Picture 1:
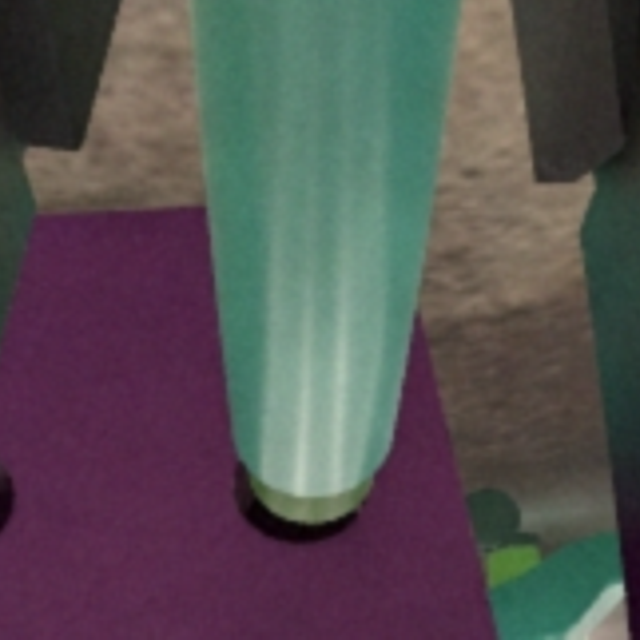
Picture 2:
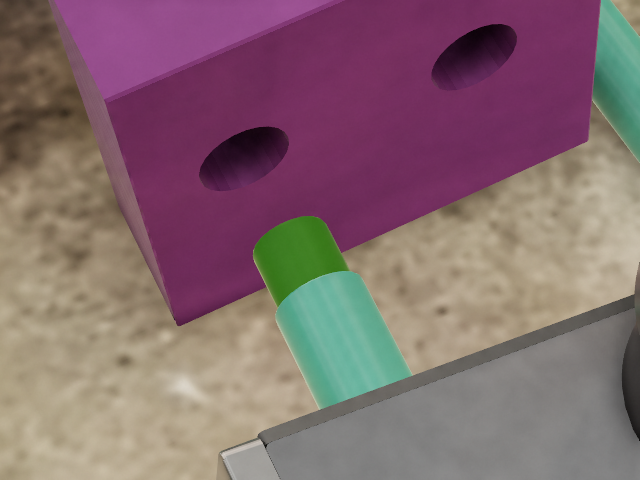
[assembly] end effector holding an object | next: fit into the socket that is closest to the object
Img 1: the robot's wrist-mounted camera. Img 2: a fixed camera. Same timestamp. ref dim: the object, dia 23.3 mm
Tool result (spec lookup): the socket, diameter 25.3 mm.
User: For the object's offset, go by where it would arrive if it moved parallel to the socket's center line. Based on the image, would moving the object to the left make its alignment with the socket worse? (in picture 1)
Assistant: No
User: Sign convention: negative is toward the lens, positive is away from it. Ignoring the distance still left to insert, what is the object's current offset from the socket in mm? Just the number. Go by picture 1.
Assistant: -8.1
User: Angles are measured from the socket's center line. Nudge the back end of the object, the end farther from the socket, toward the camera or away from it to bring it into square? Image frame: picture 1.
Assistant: Toward the camera
